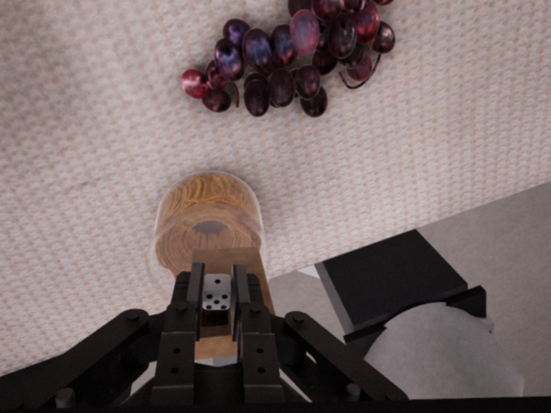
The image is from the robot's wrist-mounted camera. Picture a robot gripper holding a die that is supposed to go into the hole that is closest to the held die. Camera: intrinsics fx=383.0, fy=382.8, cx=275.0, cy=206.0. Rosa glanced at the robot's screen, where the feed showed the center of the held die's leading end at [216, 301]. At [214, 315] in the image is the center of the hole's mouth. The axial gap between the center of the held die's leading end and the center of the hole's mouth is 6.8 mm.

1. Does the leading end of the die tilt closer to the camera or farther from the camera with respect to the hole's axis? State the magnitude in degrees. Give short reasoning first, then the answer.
If it were straight, the die would be seen about 47° from end-on
It's seen about 44° from end-on
Its back end leans 47 - 44 = 3° closer to the camera, so its leading end points farther from the camera
=> Farther, 3°

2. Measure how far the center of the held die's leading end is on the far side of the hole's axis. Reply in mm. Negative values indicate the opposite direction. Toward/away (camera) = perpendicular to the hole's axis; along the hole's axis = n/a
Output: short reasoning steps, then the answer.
Leading end at [216, 301], hole at [214, 315]
Gap along the axis ≈ 6.8 mm
Pushed straight in, it lands at [216, 310]
Its miss has a component of 4.3 px farther from the camera
Scale that way ≈ 1.28 px/mm
Offset = 4.3 / 1.28 = 3.4 mm
=> 3.4

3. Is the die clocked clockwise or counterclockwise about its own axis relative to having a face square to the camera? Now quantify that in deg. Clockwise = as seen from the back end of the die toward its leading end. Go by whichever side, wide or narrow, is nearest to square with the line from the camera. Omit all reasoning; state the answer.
Counterclockwise, 3°
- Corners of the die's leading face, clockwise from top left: [203, 292], [228, 292], [229, 311], [202, 311]
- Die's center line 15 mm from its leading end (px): [217, 281]
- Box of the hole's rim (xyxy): [199, 304, 229, 327]
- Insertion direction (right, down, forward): [-0.06, 0.88, 0.48]
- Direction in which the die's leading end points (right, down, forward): [-0.14, 0.84, 0.52]
